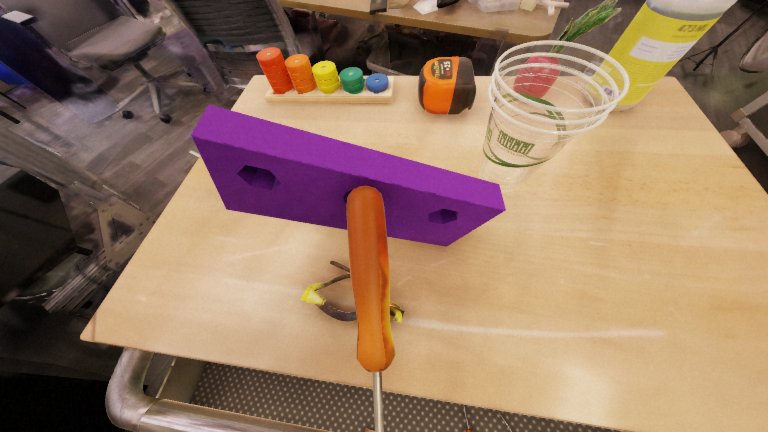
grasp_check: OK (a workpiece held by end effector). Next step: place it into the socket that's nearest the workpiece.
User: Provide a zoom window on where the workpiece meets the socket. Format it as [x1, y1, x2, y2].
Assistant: [290, 120, 500, 330]
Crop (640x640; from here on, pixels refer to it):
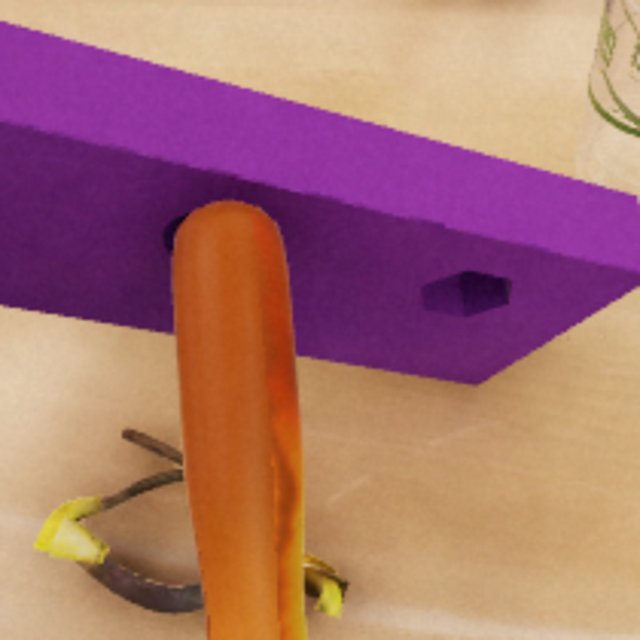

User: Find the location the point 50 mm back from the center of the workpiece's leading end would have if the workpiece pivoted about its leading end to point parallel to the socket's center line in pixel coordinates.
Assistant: (208, 422)

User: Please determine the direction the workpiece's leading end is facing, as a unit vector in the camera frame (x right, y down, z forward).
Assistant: [-0.07, -0.98, 0.21]

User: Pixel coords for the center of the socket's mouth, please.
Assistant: (218, 243)

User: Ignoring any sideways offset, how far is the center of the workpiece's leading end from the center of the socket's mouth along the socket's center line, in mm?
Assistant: 1.9 mm

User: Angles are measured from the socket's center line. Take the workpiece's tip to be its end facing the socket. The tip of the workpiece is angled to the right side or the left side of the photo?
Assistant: It is angled to the left side.

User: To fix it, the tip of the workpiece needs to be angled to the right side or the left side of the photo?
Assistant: It needs to be angled to the right side.

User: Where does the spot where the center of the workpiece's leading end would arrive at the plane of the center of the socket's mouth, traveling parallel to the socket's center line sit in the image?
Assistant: (227, 199)

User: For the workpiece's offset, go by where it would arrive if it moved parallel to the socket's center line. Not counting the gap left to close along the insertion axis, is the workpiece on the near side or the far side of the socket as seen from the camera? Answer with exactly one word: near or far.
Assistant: near

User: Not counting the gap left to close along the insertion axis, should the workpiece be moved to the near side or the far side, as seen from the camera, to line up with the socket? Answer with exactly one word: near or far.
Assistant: far

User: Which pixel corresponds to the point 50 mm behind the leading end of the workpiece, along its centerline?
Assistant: (239, 434)

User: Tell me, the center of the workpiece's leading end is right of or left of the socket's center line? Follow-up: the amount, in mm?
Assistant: Right, 1.3 mm

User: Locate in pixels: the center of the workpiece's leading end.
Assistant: (226, 206)

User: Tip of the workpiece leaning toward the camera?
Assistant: Yes
